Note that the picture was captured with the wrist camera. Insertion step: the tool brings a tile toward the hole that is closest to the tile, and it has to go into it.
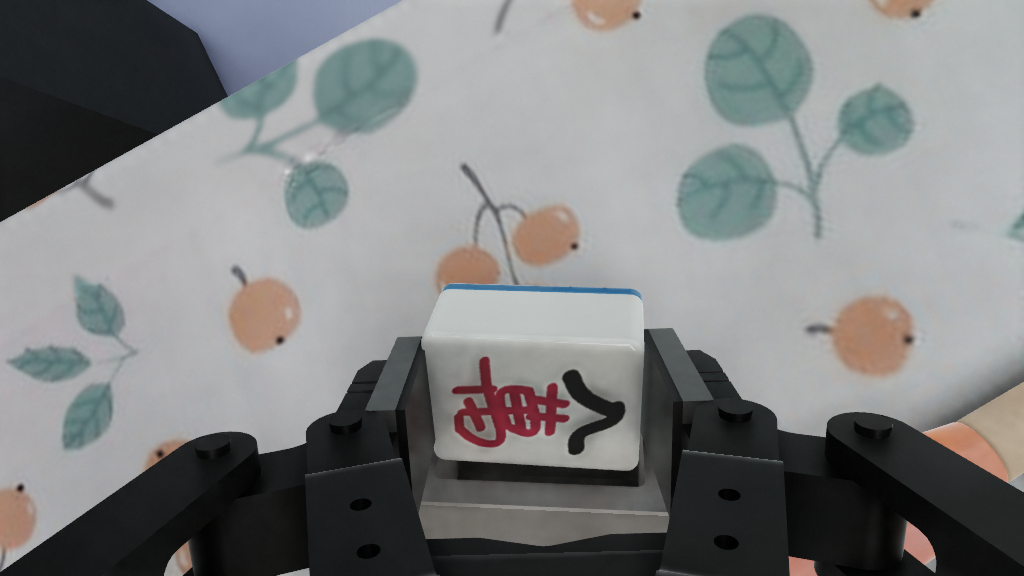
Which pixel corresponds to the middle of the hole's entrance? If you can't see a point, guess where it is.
[541, 446]
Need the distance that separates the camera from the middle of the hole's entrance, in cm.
17.2 cm
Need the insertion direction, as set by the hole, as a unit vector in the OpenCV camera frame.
[0.05, 0.88, 0.48]
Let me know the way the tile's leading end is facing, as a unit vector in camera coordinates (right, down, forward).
[0.04, 0.87, 0.49]
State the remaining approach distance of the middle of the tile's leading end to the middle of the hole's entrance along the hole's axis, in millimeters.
2.0 mm
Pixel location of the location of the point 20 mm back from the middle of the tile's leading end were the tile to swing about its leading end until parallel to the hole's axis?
[536, 359]
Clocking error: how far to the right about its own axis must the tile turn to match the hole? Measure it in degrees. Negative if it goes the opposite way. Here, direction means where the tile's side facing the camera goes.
1
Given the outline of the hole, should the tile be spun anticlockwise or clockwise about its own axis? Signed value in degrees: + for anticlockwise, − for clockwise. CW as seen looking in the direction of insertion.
1
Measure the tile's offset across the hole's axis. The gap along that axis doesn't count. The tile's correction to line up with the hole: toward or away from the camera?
Toward
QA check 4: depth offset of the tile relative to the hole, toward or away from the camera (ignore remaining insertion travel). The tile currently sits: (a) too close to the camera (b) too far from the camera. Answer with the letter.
b
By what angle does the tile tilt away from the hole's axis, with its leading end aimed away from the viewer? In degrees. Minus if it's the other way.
1
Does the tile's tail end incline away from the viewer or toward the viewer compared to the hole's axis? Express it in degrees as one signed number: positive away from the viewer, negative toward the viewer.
-1
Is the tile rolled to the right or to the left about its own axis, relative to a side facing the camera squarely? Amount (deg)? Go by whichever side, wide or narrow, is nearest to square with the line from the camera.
7° left
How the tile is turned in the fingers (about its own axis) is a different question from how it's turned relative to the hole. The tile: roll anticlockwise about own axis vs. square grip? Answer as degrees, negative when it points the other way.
-7
